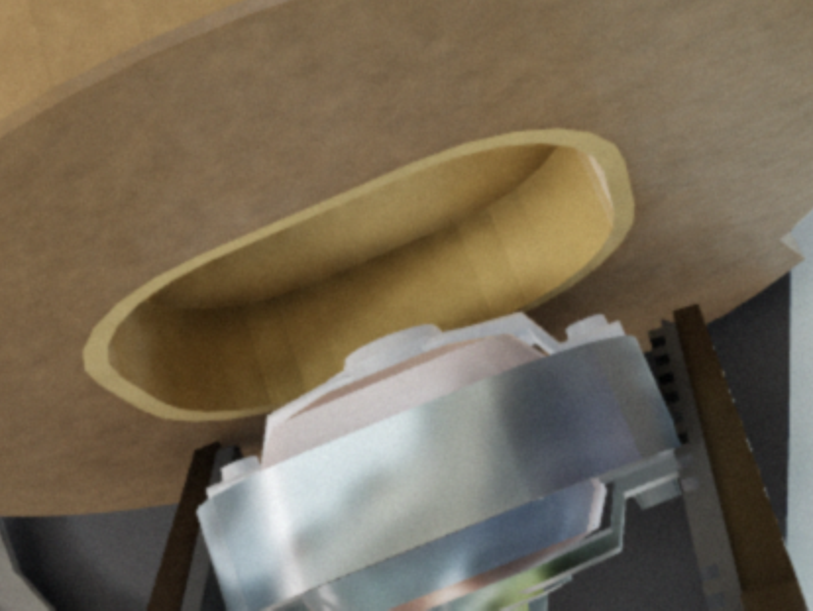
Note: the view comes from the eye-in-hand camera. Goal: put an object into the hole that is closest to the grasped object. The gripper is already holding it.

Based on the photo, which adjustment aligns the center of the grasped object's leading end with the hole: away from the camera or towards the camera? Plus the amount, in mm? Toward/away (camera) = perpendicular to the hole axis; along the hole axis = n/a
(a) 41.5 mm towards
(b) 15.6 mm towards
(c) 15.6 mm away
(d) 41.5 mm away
b
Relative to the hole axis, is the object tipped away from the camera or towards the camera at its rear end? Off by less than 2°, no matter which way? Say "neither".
away
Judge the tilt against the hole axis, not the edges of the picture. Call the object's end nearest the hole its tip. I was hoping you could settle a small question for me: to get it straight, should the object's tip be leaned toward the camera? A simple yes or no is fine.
No
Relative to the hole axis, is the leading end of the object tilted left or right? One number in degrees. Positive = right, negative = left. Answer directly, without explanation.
-1
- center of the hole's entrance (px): (372,292)
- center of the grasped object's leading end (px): (390,343)
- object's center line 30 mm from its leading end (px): (474,565)
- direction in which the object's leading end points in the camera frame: [-0.34, -0.87, 0.36]
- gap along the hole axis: 1.6 mm
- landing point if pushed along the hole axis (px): (386,332)
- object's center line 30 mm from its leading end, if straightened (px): (469,562)
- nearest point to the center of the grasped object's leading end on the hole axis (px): (376,303)
